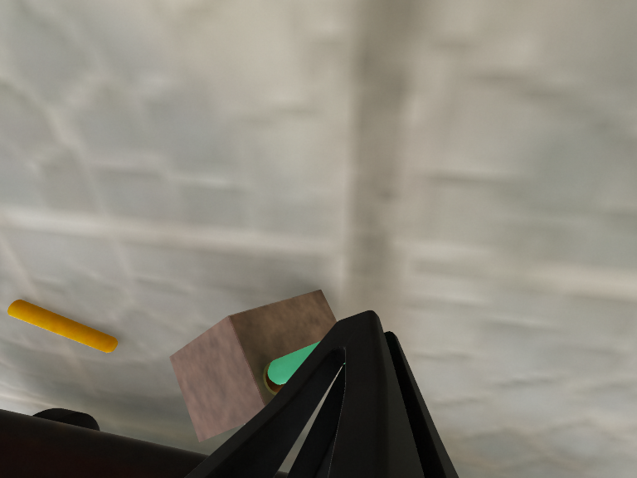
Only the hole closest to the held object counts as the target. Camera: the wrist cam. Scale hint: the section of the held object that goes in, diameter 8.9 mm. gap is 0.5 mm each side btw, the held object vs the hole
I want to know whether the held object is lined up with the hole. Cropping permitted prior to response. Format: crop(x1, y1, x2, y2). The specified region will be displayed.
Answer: crop(230, 320, 330, 420)
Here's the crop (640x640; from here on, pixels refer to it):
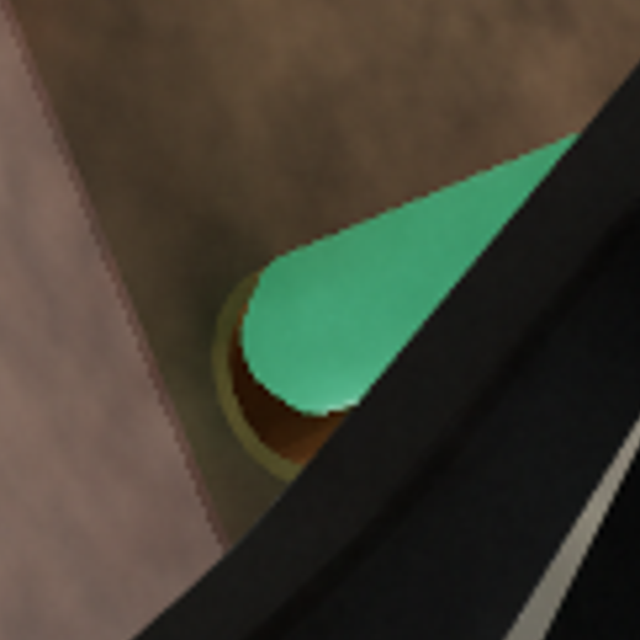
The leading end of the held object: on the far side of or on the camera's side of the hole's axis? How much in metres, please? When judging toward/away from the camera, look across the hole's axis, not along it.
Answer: 0.0018 m to the camera's side
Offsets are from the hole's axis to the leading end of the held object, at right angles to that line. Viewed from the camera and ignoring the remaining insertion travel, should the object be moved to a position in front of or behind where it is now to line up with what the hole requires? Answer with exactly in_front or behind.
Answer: behind
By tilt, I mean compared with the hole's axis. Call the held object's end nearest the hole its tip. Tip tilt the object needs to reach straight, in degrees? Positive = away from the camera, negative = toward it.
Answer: +4°
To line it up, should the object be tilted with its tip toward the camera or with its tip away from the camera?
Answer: Tilt it 4° with its tip away from the camera.
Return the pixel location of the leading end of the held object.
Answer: [275, 343]
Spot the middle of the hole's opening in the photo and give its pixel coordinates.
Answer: [298, 373]
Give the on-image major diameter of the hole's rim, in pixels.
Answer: 186
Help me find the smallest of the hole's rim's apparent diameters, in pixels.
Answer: 132
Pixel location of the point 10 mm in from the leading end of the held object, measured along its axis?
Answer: [405, 295]
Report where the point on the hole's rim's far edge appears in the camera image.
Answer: [356, 343]
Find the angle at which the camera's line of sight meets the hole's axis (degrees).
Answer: 43
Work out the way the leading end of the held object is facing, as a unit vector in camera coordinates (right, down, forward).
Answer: [-0.76, 0.43, 0.48]
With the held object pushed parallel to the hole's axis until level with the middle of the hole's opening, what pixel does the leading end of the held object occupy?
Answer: [263, 350]
